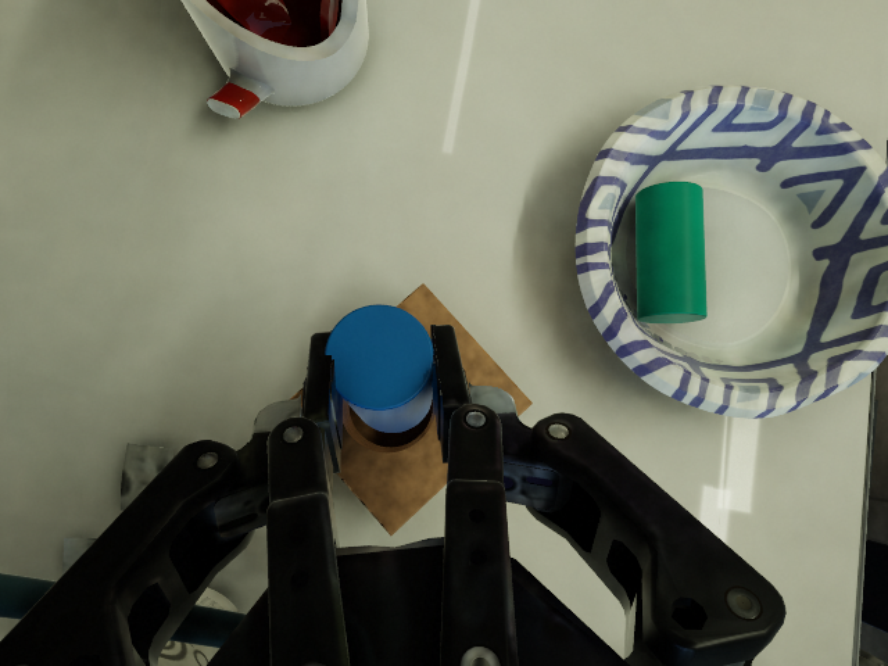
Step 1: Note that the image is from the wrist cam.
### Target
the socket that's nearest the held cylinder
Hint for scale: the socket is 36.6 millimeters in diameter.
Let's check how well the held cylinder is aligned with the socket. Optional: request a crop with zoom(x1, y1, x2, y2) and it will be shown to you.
zoom(320, 310, 510, 500)
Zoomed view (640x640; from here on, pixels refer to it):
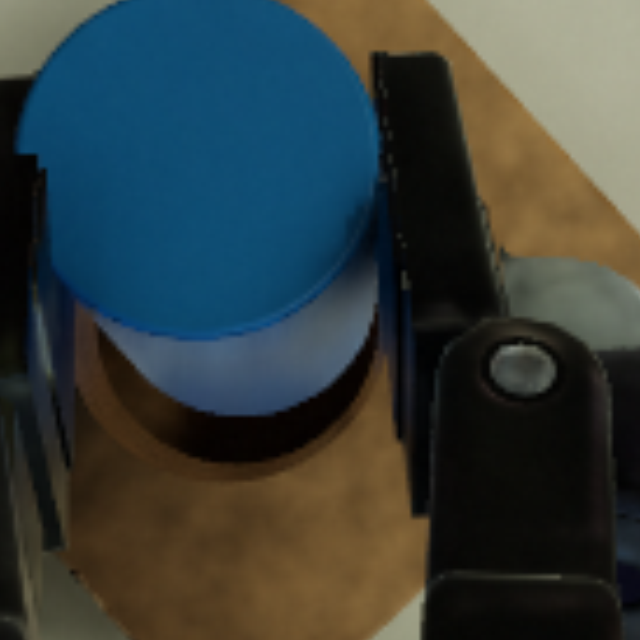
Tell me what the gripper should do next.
Swing the held cylinder's back end 9° toward the bottom of the picture, pivoting on its leading end. Move the held cylinder 4.0 mm toward the bottom of the picture. Then push it straight in.
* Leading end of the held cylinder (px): [241, 280]
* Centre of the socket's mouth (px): [227, 316]
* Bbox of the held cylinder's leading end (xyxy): [105, 148, 377, 417]
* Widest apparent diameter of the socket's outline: 329 px
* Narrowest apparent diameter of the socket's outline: 323 px
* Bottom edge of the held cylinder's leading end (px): [239, 418]
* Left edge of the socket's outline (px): [62, 316]
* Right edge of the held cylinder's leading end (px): [379, 279]
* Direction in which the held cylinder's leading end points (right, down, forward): [-0.04, 0.29, 0.96]
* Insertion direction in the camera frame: [-0.06, 0.14, 0.99]
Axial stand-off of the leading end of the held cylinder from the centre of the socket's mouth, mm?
Can't tell exactly when looking along the axis: probably 0 to 5 mm. A side view would settle it.
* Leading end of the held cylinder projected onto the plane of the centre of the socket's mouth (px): [242, 280]
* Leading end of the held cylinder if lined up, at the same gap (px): [226, 316]
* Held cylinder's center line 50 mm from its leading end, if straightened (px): [222, 260]
